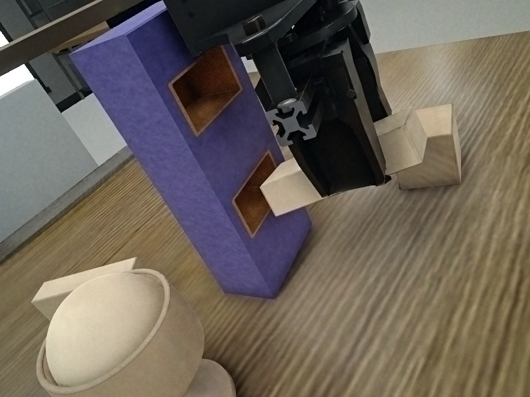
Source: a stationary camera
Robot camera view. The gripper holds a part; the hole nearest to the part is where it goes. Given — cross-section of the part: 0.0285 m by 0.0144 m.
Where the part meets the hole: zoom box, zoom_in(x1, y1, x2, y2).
zoom_in(210, 70, 480, 340)
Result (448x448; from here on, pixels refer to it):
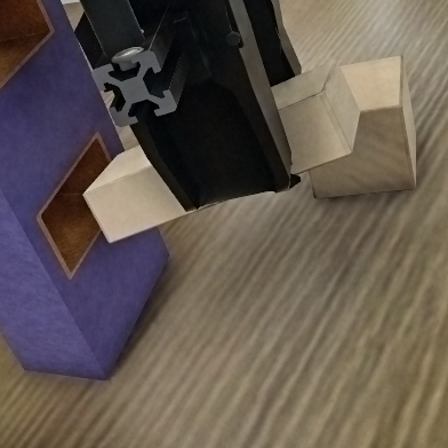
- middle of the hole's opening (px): [84, 202]
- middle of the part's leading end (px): [112, 197]
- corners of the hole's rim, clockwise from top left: [97, 136], [122, 192], [71, 274], [40, 215]
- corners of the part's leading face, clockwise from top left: [117, 154], [141, 199], [107, 246], [78, 195]
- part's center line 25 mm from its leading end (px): [198, 162]
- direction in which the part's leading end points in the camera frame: [-0.80, 0.32, 0.50]
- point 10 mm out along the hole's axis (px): [116, 201]
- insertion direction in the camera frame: [-0.83, 0.02, 0.56]
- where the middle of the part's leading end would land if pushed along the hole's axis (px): [80, 198]
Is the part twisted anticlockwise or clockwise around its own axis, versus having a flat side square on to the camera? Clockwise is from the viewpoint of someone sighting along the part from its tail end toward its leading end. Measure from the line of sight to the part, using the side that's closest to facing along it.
anticlockwise
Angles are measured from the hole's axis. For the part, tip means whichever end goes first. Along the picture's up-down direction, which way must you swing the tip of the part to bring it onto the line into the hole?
Upward
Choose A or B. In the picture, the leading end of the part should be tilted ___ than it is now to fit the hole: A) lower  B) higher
B
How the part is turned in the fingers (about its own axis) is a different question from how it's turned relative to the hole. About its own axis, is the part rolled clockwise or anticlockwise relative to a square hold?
clockwise
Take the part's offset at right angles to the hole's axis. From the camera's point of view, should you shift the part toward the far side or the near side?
The far side
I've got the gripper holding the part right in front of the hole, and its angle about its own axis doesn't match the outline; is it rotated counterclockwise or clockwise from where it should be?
It's rotated 14° clockwise from where it should be.
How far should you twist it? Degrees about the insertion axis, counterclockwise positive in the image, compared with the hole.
+14
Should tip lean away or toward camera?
away
